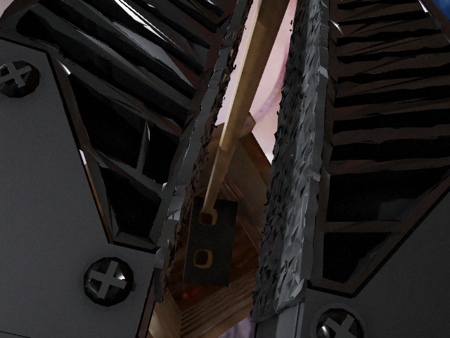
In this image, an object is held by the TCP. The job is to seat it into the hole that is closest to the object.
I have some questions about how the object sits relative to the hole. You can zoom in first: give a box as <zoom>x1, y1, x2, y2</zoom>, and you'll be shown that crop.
<zoom>160, 160, 260, 260</zoom>
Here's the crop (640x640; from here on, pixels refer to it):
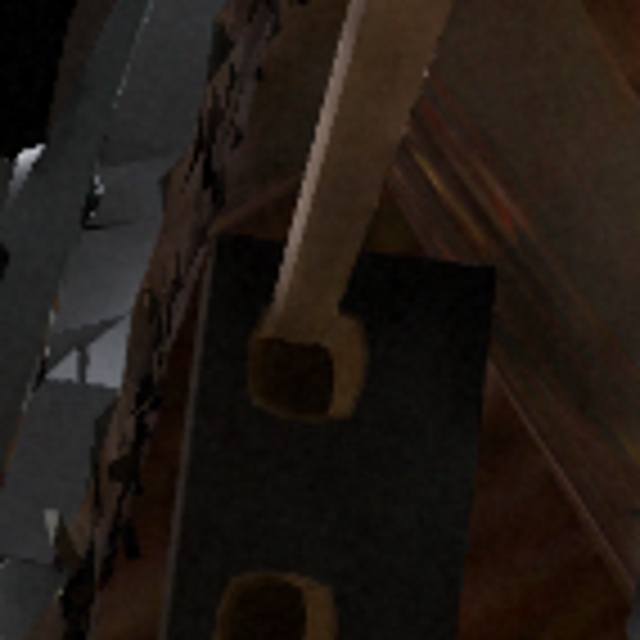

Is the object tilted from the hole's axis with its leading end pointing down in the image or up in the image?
down

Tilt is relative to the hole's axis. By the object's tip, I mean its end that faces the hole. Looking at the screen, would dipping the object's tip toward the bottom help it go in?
No

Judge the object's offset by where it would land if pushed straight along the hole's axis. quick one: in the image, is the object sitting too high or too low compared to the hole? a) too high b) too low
a

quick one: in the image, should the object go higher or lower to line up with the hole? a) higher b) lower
b

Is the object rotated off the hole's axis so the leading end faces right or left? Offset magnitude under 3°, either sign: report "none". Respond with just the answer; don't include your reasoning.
none
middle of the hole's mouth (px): (307, 361)
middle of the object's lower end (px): (301, 316)
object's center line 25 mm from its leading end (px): (326, 237)
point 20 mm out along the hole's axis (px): (321, 345)
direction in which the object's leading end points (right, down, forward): [-0.11, 0.32, 0.94]

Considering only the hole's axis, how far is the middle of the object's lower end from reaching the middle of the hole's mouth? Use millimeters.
Unclear from nearly end-on: probably 0 to 7 mm. A look from the side would help.
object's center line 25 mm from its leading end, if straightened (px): (319, 292)
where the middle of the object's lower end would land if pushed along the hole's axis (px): (299, 319)
